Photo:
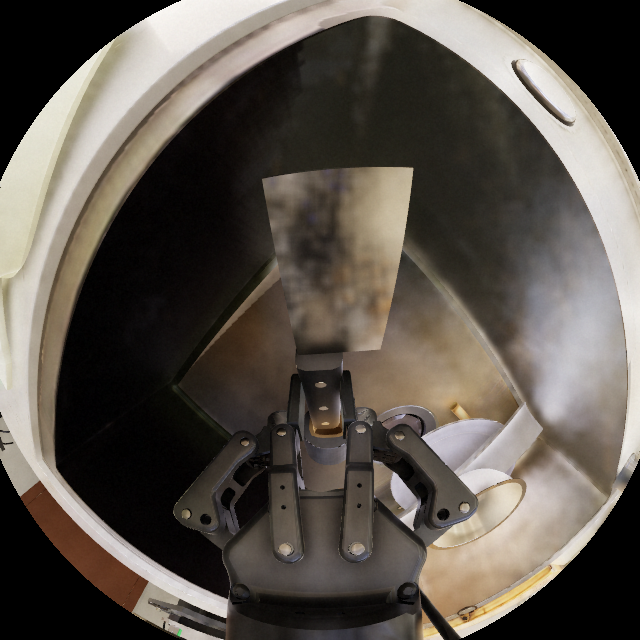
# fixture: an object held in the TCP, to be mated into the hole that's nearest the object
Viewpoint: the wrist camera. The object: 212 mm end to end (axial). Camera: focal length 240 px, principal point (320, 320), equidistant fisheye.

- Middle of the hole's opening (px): (328, 424)
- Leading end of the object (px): (325, 419)
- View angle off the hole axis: 30.5°
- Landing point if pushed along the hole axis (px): (326, 421)
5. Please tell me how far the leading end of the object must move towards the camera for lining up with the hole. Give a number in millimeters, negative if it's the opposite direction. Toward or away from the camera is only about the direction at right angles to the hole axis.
4
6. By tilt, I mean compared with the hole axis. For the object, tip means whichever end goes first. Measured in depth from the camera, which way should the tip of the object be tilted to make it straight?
Toward the camera
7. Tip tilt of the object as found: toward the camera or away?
As found, the tip is tilted 14.1° away from the camera.
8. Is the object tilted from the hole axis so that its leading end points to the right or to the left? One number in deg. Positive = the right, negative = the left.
1.1
